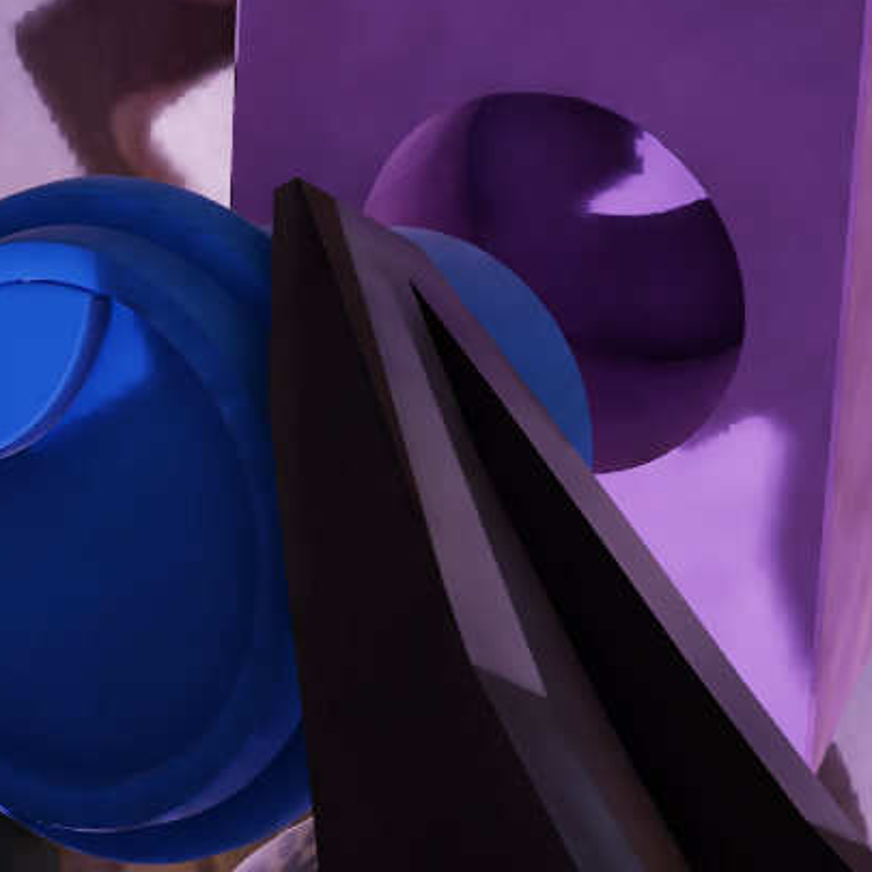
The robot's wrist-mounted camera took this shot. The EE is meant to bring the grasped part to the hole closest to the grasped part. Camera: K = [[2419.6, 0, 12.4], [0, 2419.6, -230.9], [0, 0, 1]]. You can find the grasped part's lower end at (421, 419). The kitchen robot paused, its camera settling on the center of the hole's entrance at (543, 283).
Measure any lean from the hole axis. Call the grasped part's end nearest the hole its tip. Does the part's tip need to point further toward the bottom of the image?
No
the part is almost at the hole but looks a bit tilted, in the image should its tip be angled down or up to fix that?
its tip should be angled up.
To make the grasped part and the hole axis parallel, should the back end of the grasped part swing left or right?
Right
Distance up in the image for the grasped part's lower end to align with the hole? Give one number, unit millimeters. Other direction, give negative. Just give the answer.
-1.2
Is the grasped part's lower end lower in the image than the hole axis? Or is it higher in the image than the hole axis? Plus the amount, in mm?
Higher, 1.2 mm
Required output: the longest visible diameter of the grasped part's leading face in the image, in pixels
400 px
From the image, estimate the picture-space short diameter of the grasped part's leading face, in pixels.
333 px
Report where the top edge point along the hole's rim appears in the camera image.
(550, 91)
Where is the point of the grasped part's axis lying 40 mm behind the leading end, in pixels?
(94, 515)
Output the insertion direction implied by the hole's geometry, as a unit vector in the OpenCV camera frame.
[0.50, -0.14, 0.85]
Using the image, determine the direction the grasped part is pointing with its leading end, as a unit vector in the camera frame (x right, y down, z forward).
[0.61, 0.07, 0.79]
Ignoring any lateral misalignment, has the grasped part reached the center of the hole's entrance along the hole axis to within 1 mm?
No
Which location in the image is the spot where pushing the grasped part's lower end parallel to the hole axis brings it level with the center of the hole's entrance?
(563, 273)
